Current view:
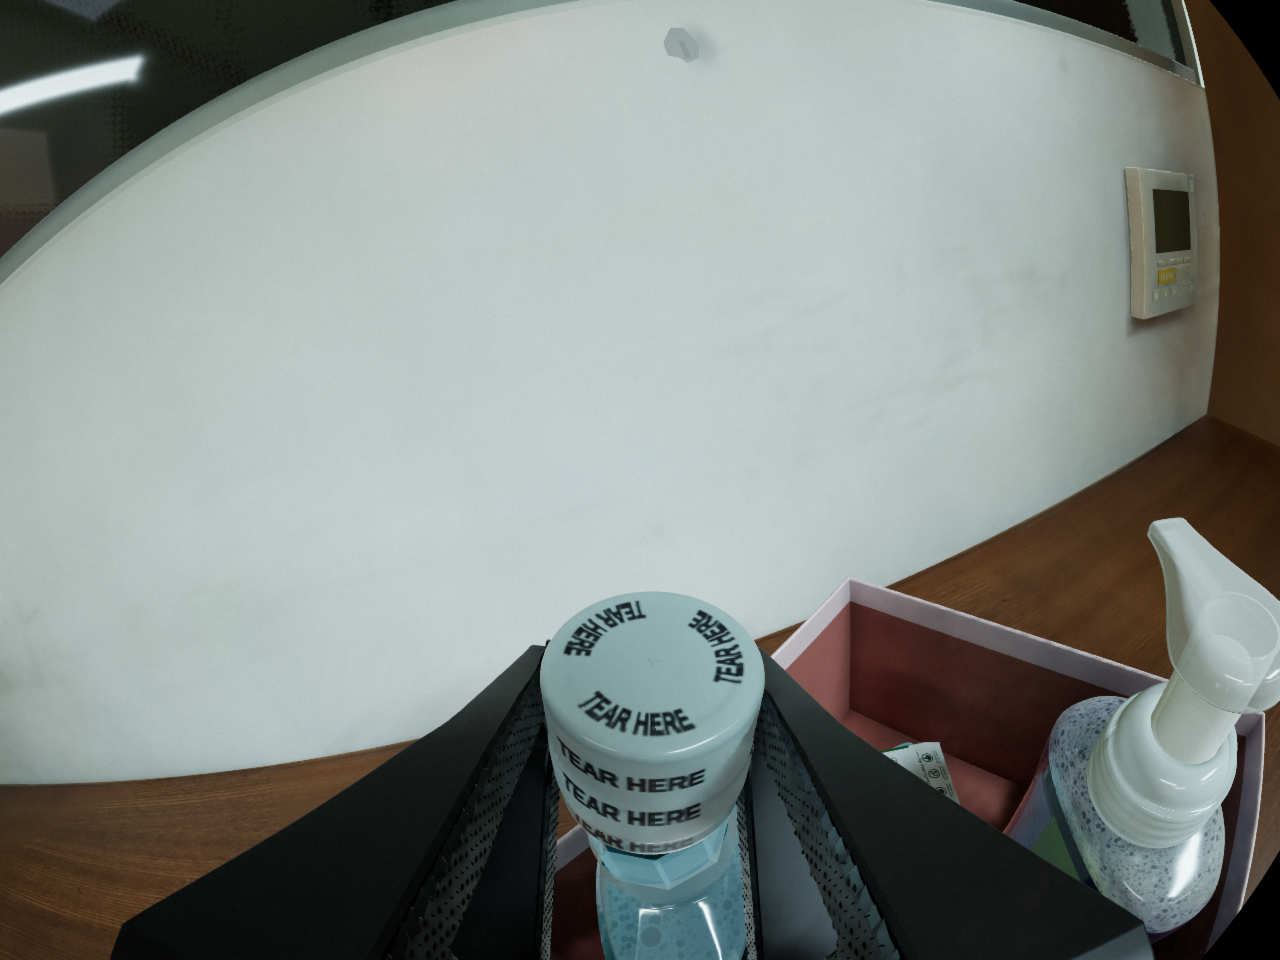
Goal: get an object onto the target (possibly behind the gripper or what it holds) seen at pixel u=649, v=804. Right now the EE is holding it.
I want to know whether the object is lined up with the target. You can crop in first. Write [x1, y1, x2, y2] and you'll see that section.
[500, 620, 840, 960]
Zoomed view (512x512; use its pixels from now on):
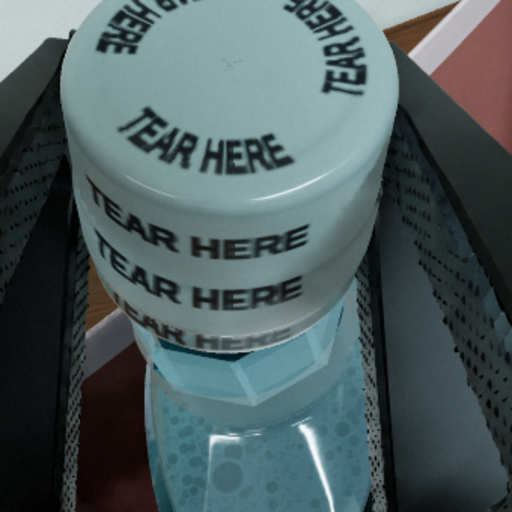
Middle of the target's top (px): (224, 277)
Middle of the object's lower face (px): (226, 236)
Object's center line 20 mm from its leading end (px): (228, 141)
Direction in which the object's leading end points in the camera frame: [0.01, 0.86, 0.51]
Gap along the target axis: 0.004 m
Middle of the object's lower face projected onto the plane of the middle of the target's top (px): (233, 252)
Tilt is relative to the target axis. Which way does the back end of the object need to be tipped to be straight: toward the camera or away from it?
The back end needs to be tipped away from the camera.
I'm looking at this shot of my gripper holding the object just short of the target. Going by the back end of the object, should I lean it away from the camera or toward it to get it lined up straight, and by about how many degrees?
Away from the camera, 8°
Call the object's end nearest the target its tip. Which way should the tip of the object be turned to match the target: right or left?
Right
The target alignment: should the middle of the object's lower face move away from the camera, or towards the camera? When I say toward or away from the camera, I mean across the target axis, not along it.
Towards
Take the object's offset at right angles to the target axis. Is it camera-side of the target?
No.
